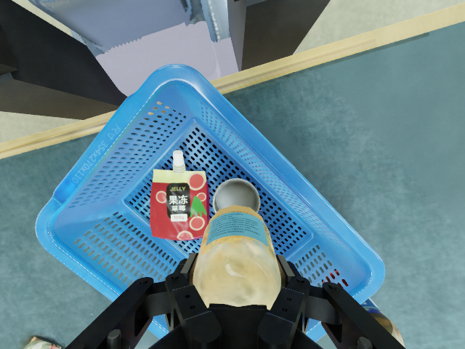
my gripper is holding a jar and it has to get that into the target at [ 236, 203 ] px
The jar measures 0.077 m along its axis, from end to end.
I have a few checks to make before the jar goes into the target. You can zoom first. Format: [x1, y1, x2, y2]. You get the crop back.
[120, 140, 310, 330]
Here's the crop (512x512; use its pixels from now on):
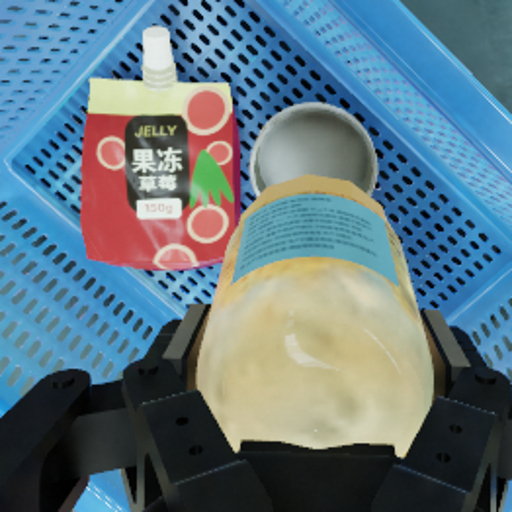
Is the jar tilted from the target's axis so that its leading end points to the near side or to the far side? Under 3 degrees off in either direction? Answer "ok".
Near side
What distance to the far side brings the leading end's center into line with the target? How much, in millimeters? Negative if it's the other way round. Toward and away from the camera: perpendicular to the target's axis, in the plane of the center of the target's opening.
-3.7
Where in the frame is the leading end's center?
[314, 245]
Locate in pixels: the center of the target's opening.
[313, 170]
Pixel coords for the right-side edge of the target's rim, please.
[373, 169]
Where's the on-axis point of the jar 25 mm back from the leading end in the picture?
[314, 288]
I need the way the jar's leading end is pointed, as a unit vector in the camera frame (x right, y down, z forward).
[0.02, -0.32, 0.95]
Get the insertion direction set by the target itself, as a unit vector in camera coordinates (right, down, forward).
[0.02, -0.19, 0.98]
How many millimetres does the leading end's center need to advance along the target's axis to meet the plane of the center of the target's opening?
Unclear at this size: about 66 to 96 mm. A closer look would settle it.
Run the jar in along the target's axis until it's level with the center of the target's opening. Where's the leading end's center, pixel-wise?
[313, 176]
